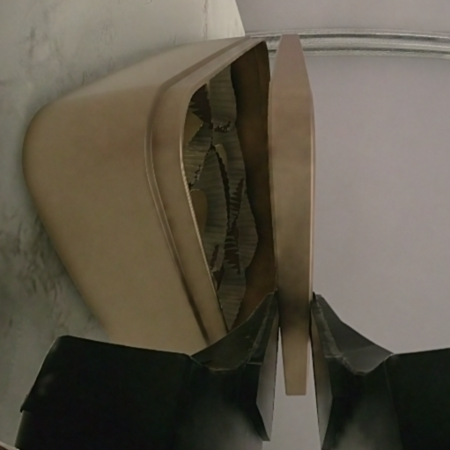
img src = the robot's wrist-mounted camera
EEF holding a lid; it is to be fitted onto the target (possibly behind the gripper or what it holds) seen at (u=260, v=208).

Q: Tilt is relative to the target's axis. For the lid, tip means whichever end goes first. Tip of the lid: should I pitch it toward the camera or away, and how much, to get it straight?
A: Away, 4°
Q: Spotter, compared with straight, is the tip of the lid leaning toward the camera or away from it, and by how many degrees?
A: Toward the camera, 4°
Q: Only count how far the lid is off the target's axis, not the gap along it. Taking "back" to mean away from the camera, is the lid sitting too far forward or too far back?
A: too far back
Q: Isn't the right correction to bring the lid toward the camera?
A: Yes
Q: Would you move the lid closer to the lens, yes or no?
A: Yes
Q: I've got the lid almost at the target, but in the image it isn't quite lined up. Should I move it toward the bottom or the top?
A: bottom
